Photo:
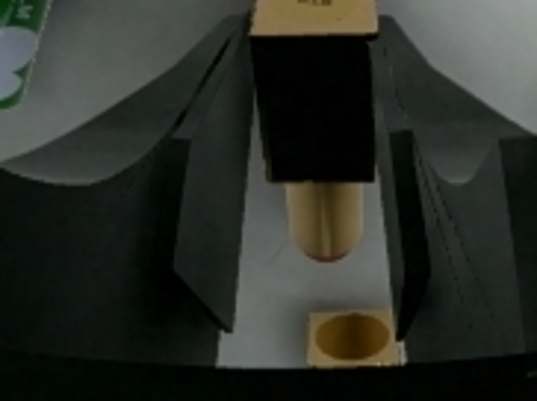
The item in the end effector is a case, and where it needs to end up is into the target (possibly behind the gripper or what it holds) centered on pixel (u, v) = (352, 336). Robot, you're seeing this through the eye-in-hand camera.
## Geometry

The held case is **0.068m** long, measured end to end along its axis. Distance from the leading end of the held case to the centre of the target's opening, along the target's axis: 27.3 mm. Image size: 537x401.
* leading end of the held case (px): (327, 245)
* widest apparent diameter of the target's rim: 75 px
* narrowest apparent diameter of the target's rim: 47 px
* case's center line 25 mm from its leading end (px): (323, 171)
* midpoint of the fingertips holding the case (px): (316, 6)
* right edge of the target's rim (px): (389, 333)
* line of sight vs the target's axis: 49.3°
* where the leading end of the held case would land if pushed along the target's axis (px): (332, 329)
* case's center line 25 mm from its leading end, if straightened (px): (321, 155)
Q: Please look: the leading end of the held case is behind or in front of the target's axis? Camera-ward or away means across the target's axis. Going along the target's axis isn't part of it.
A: behind
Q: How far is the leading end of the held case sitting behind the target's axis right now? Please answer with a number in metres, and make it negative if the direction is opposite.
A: 0.0033
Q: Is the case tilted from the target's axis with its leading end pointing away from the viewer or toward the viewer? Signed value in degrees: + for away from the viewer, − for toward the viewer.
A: 14.8
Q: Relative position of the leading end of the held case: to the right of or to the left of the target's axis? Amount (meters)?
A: 0.0050 m left
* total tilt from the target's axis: 14.8°
